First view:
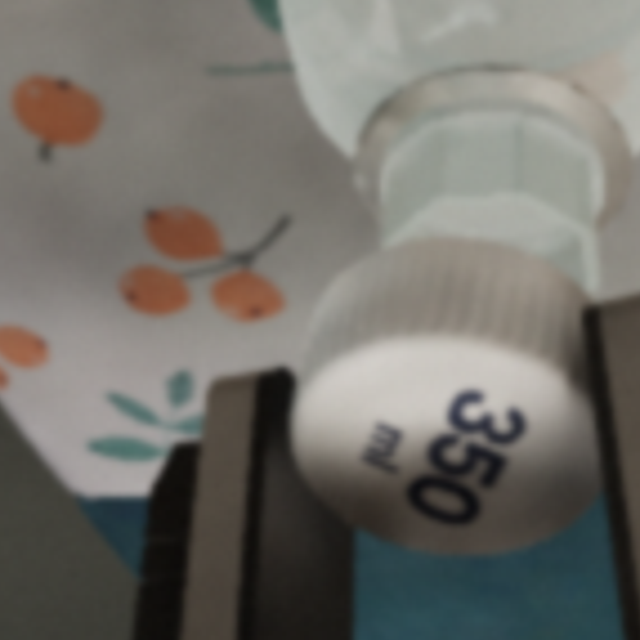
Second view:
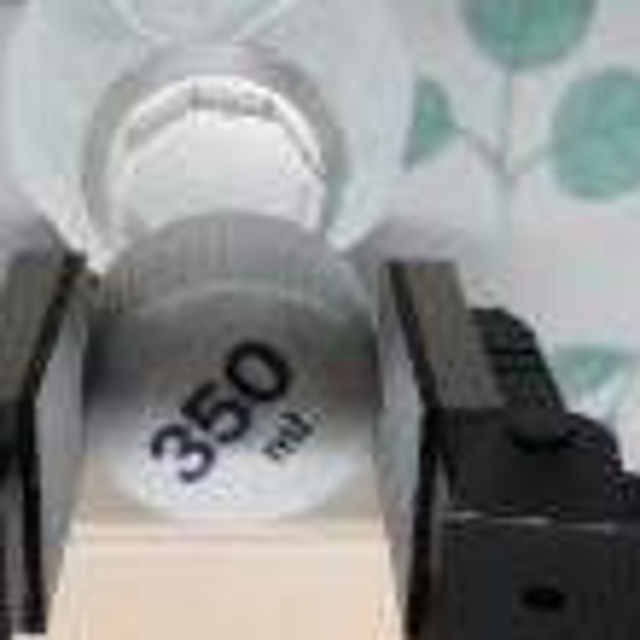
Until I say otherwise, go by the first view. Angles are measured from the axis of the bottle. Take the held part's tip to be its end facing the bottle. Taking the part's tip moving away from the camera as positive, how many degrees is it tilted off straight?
9.8°
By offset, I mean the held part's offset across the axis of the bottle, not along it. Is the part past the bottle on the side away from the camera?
No
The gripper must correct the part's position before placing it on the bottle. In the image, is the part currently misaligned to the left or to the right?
To the left
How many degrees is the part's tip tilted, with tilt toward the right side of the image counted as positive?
3.5°
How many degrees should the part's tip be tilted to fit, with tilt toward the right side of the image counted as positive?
-3.5°
